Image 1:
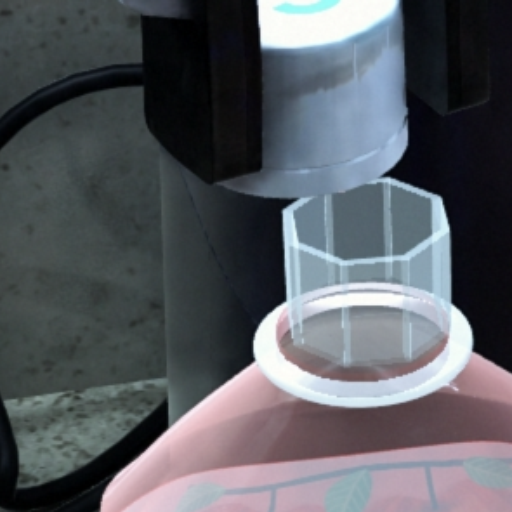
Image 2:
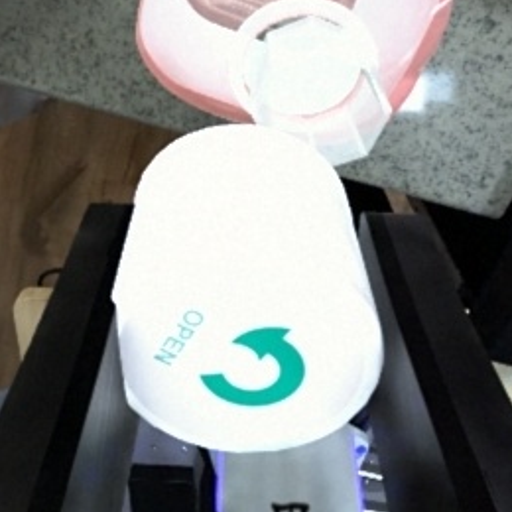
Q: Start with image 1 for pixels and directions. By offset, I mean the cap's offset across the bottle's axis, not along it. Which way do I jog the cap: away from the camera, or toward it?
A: away
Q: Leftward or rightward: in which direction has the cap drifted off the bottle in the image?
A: Leftward
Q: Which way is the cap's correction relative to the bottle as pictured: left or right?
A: Right
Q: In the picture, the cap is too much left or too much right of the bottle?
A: Too much left
